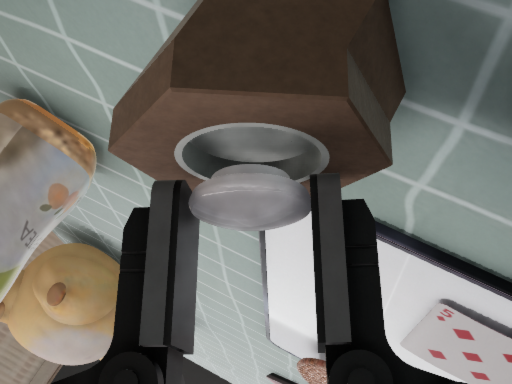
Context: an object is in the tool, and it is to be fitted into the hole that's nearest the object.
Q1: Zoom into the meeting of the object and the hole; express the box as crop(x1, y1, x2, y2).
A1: crop(120, 30, 370, 280)
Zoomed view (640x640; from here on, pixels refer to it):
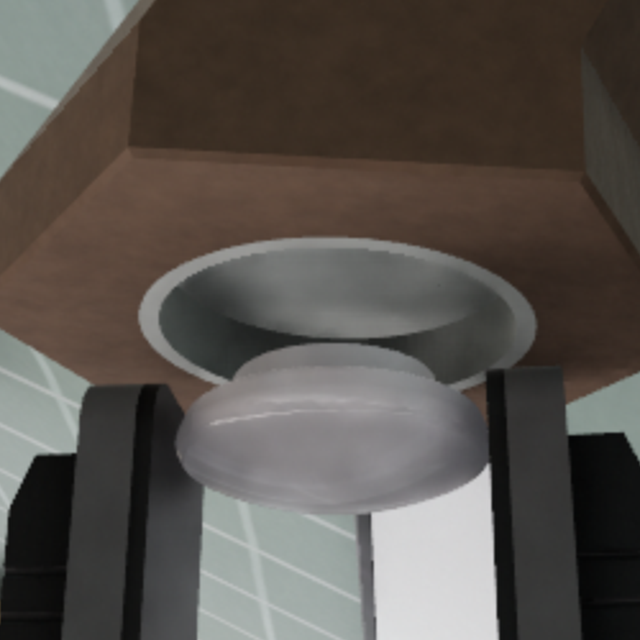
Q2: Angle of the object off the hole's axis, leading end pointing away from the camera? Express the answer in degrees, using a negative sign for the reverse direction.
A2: 0.2
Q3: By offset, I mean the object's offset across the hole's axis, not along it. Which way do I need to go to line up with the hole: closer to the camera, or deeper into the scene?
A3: Closer to the camera.
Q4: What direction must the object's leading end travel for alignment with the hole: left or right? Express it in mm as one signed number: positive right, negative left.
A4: 0.1
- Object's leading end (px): [334, 384]
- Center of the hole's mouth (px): [337, 331]
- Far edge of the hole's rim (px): [335, 398]
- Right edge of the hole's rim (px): [515, 337]
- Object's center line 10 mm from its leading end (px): [334, 483]
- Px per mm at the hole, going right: 10.5
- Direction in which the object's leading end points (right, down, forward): [0.00, -0.93, 0.37]
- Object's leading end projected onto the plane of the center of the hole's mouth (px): [335, 340]
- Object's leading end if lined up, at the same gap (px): [336, 376]
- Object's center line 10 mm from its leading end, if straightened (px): [331, 483]
